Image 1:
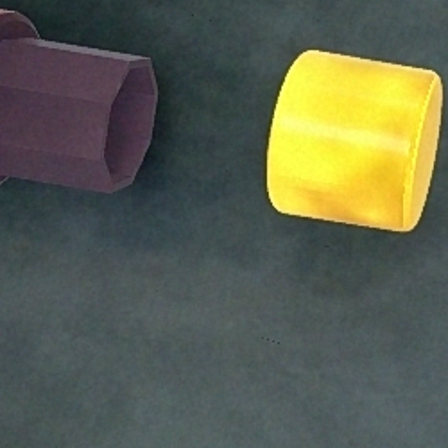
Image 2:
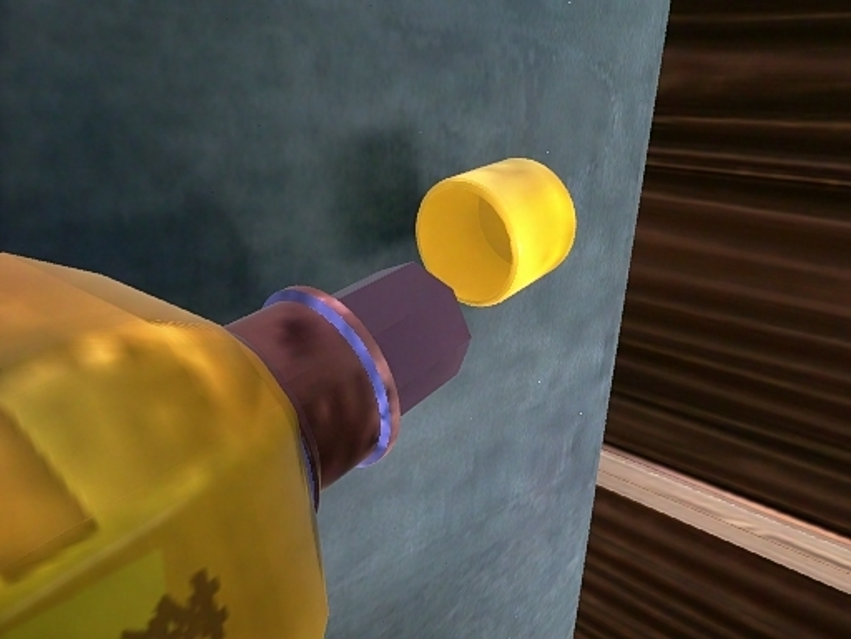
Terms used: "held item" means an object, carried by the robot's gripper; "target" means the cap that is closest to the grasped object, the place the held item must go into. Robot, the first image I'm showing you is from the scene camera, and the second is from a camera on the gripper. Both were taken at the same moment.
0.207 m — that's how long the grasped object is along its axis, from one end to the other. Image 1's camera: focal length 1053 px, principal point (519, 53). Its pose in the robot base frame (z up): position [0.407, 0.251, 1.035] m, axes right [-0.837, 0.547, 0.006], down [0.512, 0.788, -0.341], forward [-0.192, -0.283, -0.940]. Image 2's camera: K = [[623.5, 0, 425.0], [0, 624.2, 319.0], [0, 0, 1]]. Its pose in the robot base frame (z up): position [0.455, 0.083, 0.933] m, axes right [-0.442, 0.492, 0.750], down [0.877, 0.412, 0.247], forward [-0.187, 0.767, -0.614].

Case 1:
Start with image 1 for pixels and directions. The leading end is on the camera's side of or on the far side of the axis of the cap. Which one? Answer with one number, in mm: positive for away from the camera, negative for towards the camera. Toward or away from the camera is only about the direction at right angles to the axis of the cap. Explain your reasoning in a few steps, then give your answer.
Image 1: leading end at (131, 124), cap at (291, 129)
Image 2: leading end at (419, 321), cap at (463, 245)
Let g be the gap along the axis, d the offset away from image 1's camera, and s the offset downward in image 1
s ≈ 3.7 mm
In image 1 it looks 26.5 mm out along the axis: 0.97 g - 0.25 d = 26.5
In image 2 it looks 13.4 mm out along the axis: 0.68 g + 0.54 d + 0.5 s = 13.4
Solving: g = 24.8 mm, d = -9.8 mm
Final answer: -9.8
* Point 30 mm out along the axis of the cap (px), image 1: (130, 102)
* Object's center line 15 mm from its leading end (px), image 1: (46, 110)
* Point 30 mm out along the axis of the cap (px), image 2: (364, 292)
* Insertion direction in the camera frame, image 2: [0.66, -0.37, 0.66]
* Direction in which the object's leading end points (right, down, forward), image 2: [0.64, -0.38, 0.67]
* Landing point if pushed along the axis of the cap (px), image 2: (496, 278)
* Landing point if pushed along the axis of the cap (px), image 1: (272, 147)
